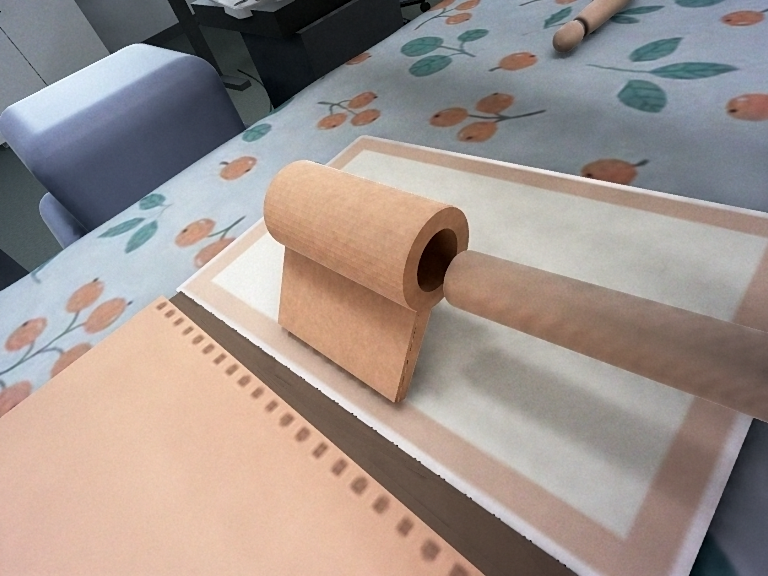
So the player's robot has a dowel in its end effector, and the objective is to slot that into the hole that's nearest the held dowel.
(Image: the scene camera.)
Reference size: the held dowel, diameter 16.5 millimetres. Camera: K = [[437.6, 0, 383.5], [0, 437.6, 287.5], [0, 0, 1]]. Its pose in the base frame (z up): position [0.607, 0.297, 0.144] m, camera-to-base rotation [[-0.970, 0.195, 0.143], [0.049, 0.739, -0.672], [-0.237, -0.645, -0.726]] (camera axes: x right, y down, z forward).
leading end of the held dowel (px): [450, 274]
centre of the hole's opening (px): [438, 260]
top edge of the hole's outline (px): [451, 229]
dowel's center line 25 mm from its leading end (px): [536, 302]
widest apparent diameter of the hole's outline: 67 px
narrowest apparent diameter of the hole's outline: 33 px
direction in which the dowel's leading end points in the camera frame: [-0.78, -0.30, 0.55]
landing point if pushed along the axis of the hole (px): [440, 270]
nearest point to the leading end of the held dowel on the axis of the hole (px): [448, 265]
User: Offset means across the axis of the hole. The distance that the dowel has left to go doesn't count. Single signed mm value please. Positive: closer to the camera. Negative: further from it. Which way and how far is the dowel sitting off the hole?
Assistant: -4
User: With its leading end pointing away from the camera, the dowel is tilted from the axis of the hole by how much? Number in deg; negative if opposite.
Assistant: -1
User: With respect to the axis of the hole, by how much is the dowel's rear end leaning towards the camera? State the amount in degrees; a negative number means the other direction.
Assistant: -1
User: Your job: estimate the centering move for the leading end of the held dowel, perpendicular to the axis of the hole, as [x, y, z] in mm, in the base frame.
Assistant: [0.2, 0.2, 4.3]
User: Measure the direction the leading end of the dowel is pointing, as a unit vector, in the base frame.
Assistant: [0.78, -0.63, -0.02]
